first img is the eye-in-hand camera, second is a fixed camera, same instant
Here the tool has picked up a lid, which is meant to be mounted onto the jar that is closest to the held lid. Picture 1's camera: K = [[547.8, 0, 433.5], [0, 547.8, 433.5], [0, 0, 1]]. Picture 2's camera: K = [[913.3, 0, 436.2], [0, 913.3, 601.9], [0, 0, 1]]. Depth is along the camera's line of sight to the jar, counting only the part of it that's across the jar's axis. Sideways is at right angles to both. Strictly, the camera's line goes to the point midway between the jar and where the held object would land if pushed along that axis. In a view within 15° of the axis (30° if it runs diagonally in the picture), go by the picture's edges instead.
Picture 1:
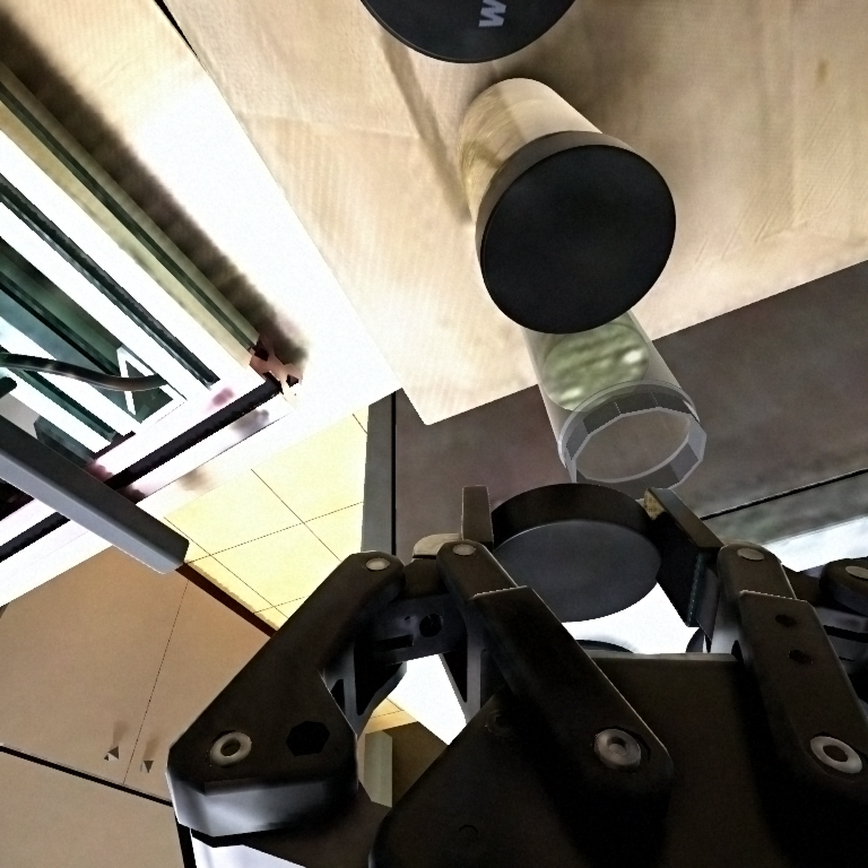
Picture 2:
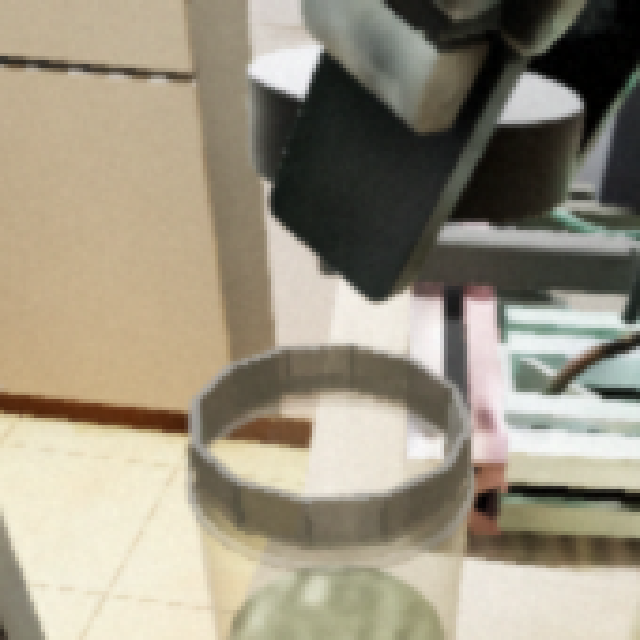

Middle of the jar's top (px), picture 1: (637, 459)
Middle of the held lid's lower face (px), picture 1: (563, 540)
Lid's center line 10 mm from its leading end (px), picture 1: (568, 569)
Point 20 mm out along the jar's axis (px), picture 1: (659, 505)
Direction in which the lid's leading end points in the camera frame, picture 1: [0.04, -0.67, 0.74]
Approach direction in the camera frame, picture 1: [-0.05, -0.66, 0.75]
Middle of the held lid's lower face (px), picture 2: (412, 170)
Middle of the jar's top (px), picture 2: (332, 414)
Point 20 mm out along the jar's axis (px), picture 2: (329, 293)
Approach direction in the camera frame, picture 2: [-0.06, 0.71, 0.71]
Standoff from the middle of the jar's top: 27.0 mm
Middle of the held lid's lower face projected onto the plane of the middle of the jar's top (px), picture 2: (405, 327)
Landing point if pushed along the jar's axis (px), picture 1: (544, 475)
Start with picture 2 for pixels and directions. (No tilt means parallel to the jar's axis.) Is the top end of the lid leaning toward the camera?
No
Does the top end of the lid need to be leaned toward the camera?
Yes
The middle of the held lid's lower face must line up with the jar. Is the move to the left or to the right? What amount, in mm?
12.1 mm left
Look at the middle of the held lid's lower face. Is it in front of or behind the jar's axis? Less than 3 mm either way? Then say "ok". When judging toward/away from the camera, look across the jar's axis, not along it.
Behind
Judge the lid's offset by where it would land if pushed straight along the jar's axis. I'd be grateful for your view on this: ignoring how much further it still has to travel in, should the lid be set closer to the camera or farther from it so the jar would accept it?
closer
